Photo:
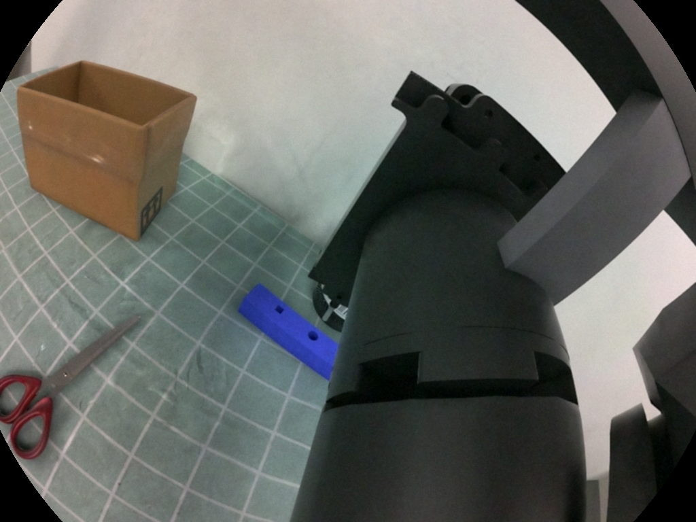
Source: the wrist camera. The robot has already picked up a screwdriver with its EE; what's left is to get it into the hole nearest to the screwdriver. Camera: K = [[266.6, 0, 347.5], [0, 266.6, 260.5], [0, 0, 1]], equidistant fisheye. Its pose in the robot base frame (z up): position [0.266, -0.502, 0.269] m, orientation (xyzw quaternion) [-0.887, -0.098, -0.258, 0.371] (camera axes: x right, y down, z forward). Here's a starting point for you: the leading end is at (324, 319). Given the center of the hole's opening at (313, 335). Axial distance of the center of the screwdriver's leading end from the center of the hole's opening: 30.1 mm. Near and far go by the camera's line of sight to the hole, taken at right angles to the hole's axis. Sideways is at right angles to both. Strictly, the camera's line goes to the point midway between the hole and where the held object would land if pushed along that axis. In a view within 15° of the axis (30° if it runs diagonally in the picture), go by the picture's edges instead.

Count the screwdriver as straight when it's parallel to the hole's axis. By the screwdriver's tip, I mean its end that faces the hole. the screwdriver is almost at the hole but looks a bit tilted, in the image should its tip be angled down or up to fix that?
its tip should be angled up.
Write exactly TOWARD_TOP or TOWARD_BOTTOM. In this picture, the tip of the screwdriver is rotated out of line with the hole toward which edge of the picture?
TOWARD_BOTTOM
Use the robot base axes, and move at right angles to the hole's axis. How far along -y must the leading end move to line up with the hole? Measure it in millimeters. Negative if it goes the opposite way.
0.3
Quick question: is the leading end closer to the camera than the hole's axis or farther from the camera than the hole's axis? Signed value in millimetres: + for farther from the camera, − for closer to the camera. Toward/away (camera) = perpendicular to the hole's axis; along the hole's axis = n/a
-2.2
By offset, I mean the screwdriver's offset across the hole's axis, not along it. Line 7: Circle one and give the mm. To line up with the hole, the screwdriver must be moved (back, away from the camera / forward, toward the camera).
Back, away from the camera, 2.2 mm
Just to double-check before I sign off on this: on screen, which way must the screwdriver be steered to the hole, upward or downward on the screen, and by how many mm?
Downward, 3.6 mm
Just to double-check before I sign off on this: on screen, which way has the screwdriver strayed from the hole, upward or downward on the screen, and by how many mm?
Upward, 3.6 mm
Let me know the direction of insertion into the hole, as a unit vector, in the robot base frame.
[0.00, 0.00, -1.00]
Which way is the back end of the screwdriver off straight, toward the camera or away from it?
Away from the camera, by 17°.
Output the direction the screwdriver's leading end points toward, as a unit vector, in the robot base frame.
[-0.01, -0.34, -0.94]
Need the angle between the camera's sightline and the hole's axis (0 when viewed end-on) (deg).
37°
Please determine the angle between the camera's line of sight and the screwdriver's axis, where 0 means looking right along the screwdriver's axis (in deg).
58°
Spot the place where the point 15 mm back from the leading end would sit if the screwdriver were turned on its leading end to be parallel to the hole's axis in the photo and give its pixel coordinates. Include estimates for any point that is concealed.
(332, 311)
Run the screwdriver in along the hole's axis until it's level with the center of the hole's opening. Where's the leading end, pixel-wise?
(309, 334)
